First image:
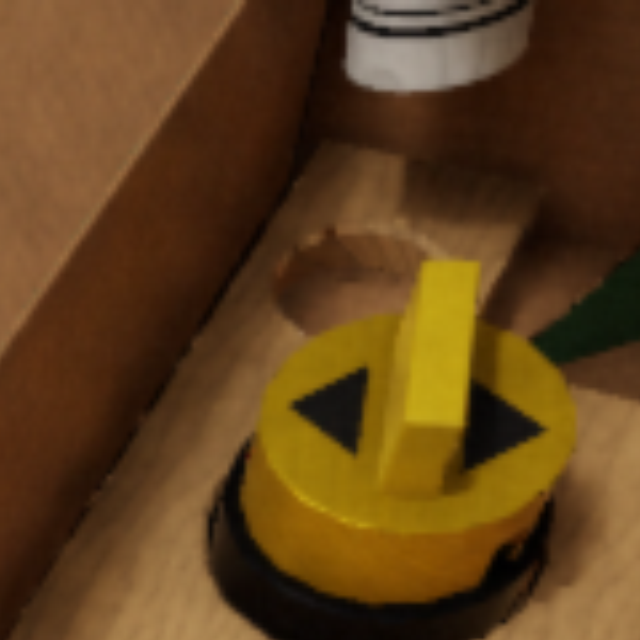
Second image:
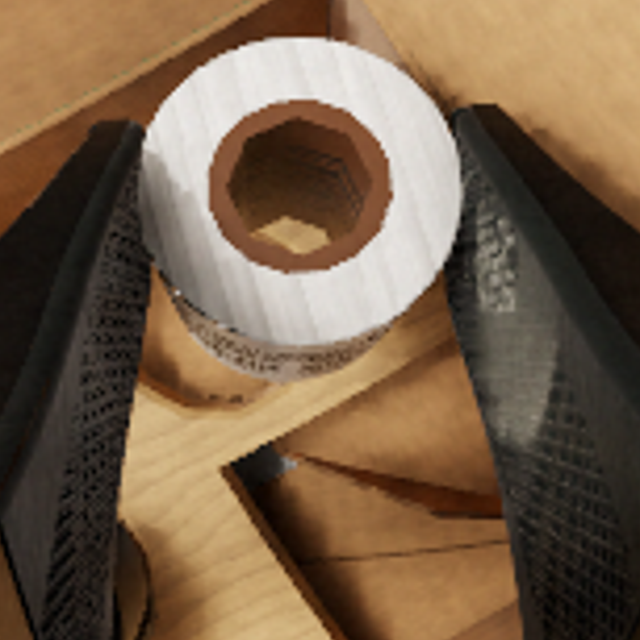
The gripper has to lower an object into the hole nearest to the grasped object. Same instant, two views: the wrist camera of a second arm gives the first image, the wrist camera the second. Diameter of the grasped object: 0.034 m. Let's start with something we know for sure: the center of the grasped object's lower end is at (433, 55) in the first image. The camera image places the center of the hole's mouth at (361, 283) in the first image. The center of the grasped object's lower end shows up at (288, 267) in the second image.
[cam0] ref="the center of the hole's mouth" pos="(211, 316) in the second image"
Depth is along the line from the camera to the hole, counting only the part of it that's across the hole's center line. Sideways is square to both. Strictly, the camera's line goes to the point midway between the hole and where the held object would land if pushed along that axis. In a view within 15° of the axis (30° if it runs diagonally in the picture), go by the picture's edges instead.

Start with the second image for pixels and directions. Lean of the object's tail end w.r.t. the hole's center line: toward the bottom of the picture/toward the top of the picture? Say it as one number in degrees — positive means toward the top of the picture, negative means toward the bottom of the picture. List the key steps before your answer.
Leading end at (288, 267)
30 mm back along its center line: (294, 219)
If it were straight, that would be at (282, 283)
The difference has a component of 62.6 px toward the top of the picture
At about 8.32 px/mm, that's 62.6 / 8.32 = 7.5 mm
Its tail end leans asin(7.5 / 30) = 14° that way, so its leading end points toward the bottom of the picture
So: 14
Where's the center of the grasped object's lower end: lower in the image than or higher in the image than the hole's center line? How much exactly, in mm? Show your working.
Leading end at (288, 267), hole at (211, 316)
Gap along the axis ≈ 41.3 mm
Pushed straight in, it lands at (293, 253)
Its miss has a component of 62.5 px toward the top of the picture
Scale that way ≈ 5.29 px/mm
Offset = 62.5 / 5.29 = 11.8 mm
So: higher, 11.8 mm
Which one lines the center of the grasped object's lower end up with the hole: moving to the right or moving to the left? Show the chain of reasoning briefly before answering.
Leading end at (288, 267), hole at (211, 316)
Gap along the axis ≈ 41.3 mm
Pushed straight in, it lands at (293, 253)
Its miss has a component of 82.1 px to the right
Scale that way ≈ 5.54 px/mm
Offset = 82.1 / 5.54 = 14.8 mm
So: left
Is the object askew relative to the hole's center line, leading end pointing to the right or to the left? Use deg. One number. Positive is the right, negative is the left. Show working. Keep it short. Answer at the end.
Leading end at (288, 267)
30 mm back along its center line: (294, 219)
If it were straight, that would be at (282, 283)
The difference has a component of 13.2 px to the right
At about 8.65 px/mm, that's 13.2 / 8.65 = 1.5 mm
Its tail end leans asin(1.5 / 30) = 3° that way, so its leading end points to the left
So: -3
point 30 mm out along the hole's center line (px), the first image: (396, 165)
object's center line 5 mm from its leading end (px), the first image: (437, 28)
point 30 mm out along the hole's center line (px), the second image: (193, 336)
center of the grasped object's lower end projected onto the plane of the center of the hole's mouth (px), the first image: (382, 227)
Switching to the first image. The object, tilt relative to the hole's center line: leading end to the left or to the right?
right
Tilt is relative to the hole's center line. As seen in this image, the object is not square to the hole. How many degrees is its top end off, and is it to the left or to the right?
9 degrees, to the left
